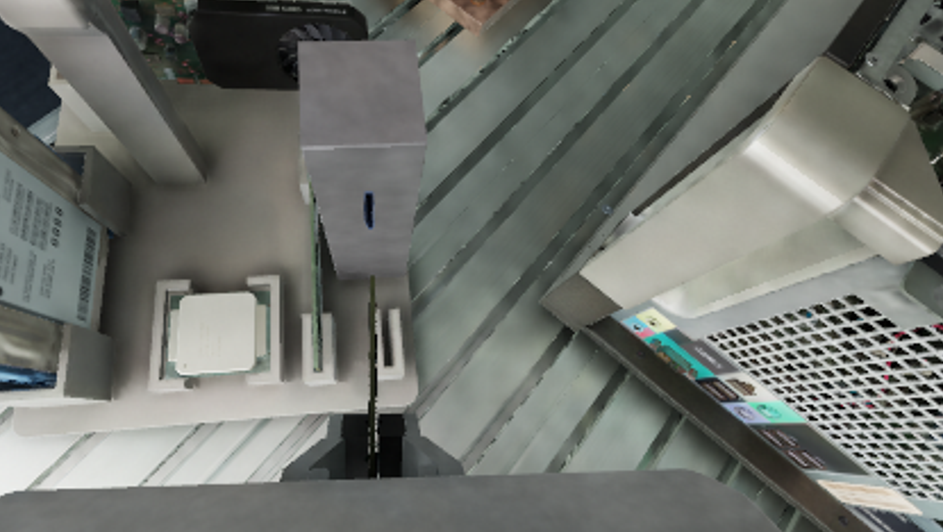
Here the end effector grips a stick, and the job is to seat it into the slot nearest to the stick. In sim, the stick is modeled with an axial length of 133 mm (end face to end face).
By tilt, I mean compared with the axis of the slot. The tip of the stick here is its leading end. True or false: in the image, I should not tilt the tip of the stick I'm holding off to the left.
False
